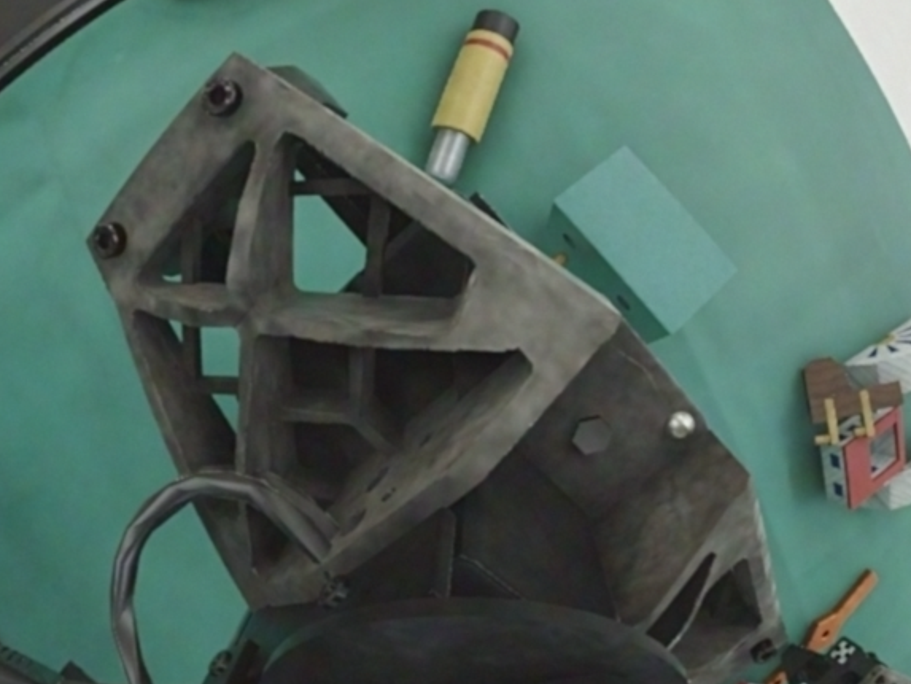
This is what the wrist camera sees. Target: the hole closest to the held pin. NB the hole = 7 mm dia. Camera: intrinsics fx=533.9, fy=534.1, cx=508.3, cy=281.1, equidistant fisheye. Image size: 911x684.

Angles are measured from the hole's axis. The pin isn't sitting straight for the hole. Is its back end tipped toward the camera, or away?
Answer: Toward

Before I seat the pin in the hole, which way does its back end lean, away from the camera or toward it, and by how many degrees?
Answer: Toward the camera, by 15 degrees.

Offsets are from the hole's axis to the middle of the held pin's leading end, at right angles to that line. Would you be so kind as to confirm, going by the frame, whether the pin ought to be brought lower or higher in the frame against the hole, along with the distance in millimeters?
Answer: Higher, 2.9 mm

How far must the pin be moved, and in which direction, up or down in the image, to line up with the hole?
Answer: 2.9 mm up

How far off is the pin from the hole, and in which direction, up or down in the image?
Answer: 2.9 mm down
